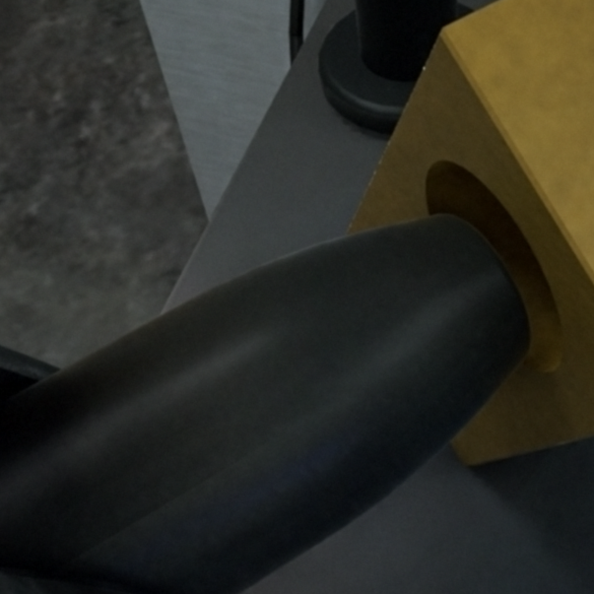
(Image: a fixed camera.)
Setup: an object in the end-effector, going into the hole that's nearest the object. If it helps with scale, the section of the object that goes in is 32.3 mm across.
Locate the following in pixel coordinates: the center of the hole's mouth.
x=490, y=267

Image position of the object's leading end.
x=487, y=282

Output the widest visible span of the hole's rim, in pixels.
239 px

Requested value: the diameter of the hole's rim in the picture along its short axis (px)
82 px

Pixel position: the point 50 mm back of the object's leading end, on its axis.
x=194, y=455

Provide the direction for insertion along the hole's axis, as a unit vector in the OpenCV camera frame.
[0.85, -0.46, 0.24]

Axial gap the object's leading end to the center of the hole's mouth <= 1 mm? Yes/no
yes

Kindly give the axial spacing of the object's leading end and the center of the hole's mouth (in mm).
1 mm

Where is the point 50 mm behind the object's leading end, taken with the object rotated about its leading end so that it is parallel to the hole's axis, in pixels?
x=191, y=449

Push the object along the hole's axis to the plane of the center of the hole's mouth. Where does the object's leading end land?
x=492, y=280

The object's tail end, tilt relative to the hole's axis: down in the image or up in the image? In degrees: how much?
down, 1 degree

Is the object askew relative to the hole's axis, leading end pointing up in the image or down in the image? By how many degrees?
up, 1 degree

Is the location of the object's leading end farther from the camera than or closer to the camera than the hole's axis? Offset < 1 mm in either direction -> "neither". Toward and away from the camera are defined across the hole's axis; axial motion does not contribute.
farther

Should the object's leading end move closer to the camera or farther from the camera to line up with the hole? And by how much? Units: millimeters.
closer, 2 mm
